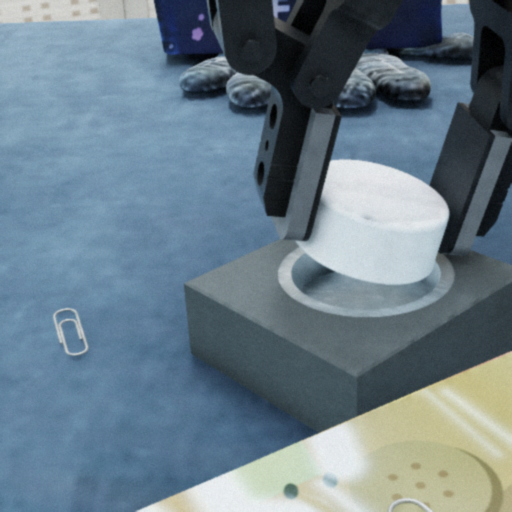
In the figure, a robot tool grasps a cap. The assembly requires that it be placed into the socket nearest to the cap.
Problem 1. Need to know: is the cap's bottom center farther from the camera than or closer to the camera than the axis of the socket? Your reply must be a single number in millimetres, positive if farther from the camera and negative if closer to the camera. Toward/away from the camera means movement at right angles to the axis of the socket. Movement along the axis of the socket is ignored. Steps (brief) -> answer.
Bottom at (362, 245), socket at (365, 271)
Gap along the axis ≈ 7.3 mm
Pushed straight in, it lands at (362, 268)
Its miss has a component of 2.8 px farther from the camera
Scale that way ≈ 1.7 px/mm
Offset = 2.8 / 1.7 = 1.6 mm
So: +1.6
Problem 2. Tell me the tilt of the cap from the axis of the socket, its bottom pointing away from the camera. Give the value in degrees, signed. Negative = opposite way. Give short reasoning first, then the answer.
Bottom at (362, 245)
10 mm back along its center line: (372, 214)
If it were straight, that would be at (362, 212)
The difference has a component of 0.1 px closer to the camera
At about 1.55 px/mm, that's 0.1 / 1.55 = 0.1 mm
Its upper end leans asin(0.1 / 10) = 1° that way, so its bottom points farther from the camera
So: +1
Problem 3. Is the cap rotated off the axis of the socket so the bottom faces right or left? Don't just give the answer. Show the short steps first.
Bottom at (362, 245)
10 mm back along its center line: (372, 214)
If it were straight, that would be at (362, 212)
The difference has a component of 9.8 px right
At about 3.68 px/mm, that's 9.8 / 3.68 = 2.7 mm
Its upper end leans asin(2.7 / 10) = 16° that way, so its bottom points left
So: Left
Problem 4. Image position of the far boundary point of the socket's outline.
(365, 238)
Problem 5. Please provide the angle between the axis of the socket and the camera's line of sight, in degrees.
61
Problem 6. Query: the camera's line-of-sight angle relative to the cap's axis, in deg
64
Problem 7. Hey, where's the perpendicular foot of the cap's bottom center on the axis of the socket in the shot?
(365, 248)
